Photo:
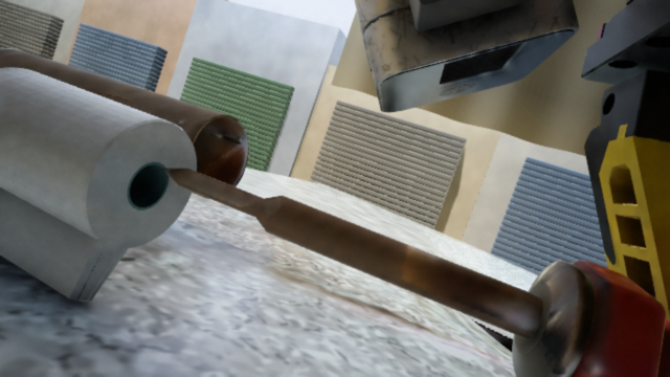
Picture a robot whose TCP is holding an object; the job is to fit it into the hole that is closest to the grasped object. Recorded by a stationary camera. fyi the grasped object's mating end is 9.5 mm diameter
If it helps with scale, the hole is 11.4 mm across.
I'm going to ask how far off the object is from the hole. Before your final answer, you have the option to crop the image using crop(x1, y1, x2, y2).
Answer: crop(100, 60, 320, 280)
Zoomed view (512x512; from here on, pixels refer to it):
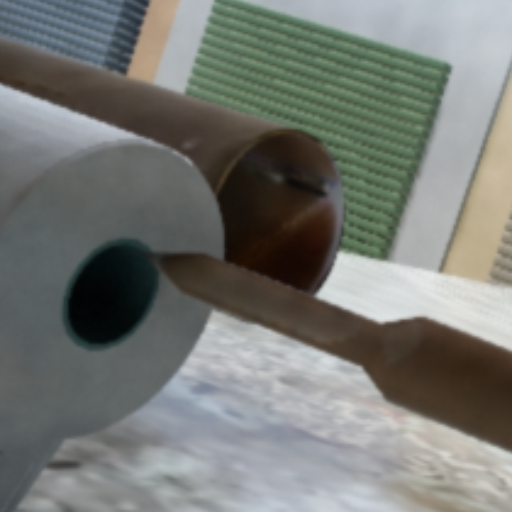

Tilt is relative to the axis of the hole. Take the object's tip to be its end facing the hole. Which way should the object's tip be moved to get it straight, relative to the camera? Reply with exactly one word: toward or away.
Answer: away

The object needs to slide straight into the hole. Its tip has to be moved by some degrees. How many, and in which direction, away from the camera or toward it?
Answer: 10 degrees, away from the camera.
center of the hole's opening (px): (113, 294)
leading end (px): (139, 252)
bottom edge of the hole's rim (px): (88, 343)
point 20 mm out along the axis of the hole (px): (258, 360)
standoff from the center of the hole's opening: 1.3 mm
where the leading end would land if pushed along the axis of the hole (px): (129, 248)
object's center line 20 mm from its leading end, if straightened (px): (286, 314)
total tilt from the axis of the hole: 11°
